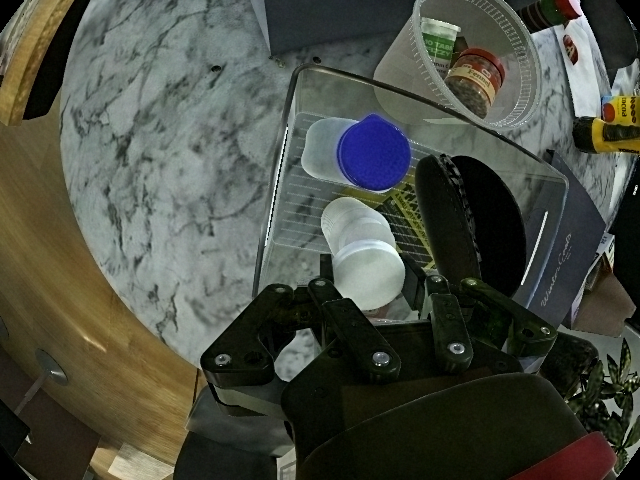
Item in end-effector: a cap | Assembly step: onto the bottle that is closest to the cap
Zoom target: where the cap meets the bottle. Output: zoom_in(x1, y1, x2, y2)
zoom_in(260, 190, 420, 350)
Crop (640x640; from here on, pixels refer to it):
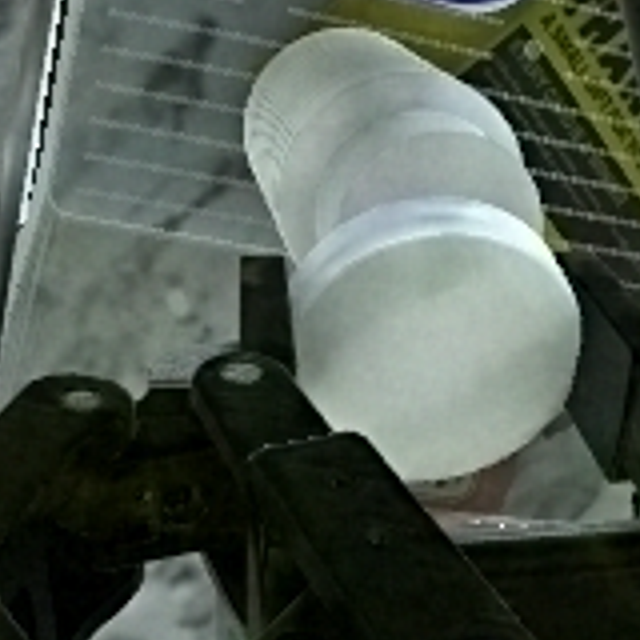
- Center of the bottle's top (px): [440, 238]
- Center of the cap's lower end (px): [423, 327]
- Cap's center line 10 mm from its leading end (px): [433, 364]
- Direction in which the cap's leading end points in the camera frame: [-0.01, -0.45, 0.89]
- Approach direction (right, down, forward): [-0.11, -0.30, 0.95]
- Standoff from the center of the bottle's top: 28.5 mm
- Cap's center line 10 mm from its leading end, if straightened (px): [441, 354]
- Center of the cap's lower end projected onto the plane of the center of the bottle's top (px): [381, 263]
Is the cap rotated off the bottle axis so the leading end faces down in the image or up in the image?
Up
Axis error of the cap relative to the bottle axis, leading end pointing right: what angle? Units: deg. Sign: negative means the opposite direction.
5
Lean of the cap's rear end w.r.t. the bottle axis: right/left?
Left
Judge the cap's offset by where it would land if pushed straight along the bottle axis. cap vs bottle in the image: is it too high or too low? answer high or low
low
